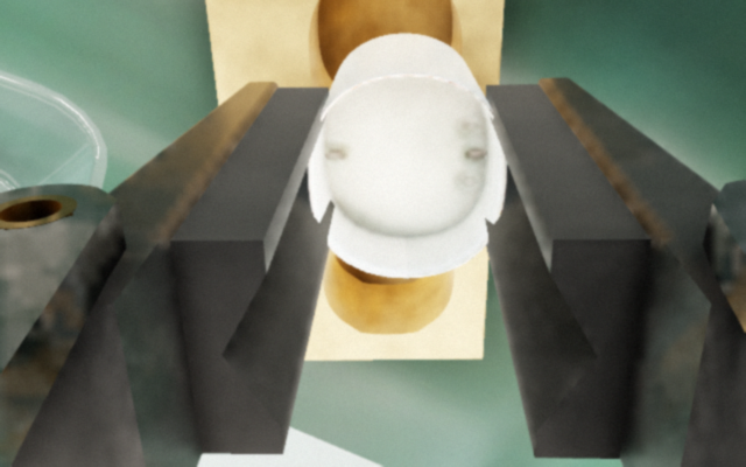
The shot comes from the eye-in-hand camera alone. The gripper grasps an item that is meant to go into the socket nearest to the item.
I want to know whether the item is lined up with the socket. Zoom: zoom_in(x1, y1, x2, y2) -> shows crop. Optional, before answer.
zoom_in(190, 0, 580, 390)
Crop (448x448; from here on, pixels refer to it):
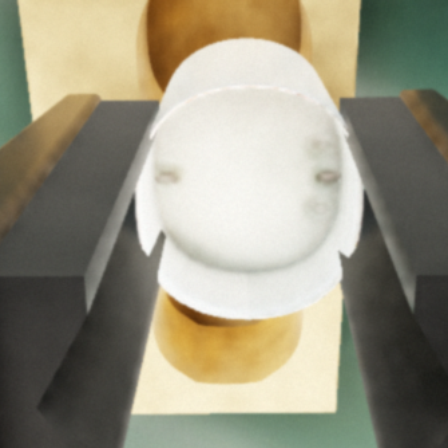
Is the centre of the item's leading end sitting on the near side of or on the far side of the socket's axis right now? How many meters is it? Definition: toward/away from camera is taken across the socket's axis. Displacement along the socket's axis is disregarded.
0.009 m to the far side
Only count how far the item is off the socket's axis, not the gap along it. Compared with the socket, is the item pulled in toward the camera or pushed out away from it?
Pushed out
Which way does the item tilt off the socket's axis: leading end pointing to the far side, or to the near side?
far side
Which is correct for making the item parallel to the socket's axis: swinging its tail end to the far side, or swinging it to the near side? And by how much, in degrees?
4° to the far side
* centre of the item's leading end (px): (244, 134)
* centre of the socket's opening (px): (224, 66)
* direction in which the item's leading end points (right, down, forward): [0.02, -0.41, 0.91]
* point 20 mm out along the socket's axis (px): (224, 102)
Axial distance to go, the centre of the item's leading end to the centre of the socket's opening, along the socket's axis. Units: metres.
Hard to tell when looking along the axis: roughly 0.002 to 0.017 m. A look from the side would settle it.
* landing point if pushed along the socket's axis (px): (243, 121)
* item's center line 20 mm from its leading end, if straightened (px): (248, 181)
